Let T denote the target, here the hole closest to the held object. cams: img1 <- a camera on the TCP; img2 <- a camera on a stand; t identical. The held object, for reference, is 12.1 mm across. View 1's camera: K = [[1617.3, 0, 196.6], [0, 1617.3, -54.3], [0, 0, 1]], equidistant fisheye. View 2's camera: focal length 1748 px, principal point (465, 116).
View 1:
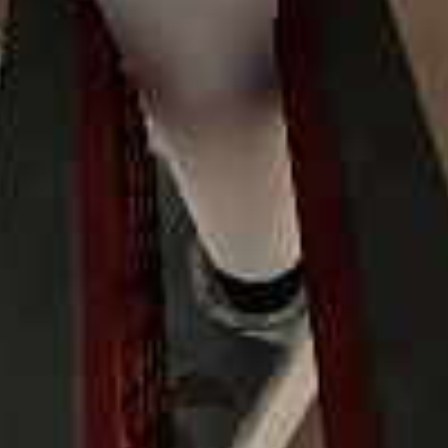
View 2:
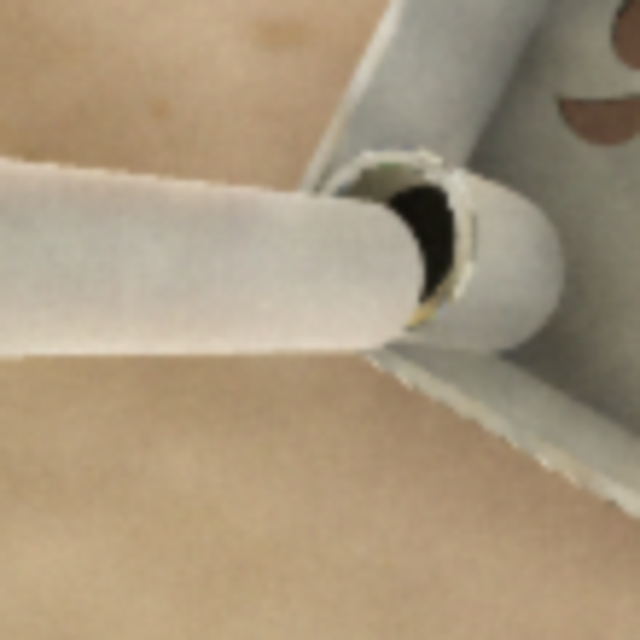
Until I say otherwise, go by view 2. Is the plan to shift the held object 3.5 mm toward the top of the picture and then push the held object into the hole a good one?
No. Swing the held object's rear end 7° toward the top of the picture and 7° to the near side, pivoting on its leading end. Then make that move, and push it straight in.

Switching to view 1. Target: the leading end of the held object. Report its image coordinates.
(255, 230)

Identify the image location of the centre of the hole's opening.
(253, 263)

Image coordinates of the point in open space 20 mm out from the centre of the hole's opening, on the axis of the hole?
(213, 240)

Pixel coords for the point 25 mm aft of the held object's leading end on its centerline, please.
(241, 178)

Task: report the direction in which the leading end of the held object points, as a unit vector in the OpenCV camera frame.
[0.09, 0.38, 0.92]

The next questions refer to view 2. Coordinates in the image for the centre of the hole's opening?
(386, 239)

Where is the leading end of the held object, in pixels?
(361, 275)

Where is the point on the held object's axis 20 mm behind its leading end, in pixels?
(212, 268)

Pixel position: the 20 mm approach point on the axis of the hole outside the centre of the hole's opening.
(280, 205)

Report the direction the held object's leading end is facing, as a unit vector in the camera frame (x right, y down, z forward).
[0.49, 0.11, 0.86]

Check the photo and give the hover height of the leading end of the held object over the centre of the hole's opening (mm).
3.2

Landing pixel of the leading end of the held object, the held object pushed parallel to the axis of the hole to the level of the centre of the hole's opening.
(377, 279)

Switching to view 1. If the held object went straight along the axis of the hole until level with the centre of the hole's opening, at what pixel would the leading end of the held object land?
(261, 234)

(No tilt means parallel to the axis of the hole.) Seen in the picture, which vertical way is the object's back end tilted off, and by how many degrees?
Up, 4°

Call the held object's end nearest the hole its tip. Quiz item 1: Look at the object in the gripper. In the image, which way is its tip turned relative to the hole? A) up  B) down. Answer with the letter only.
B

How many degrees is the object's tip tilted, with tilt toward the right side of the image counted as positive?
-9°

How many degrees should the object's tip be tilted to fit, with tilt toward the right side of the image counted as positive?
9°
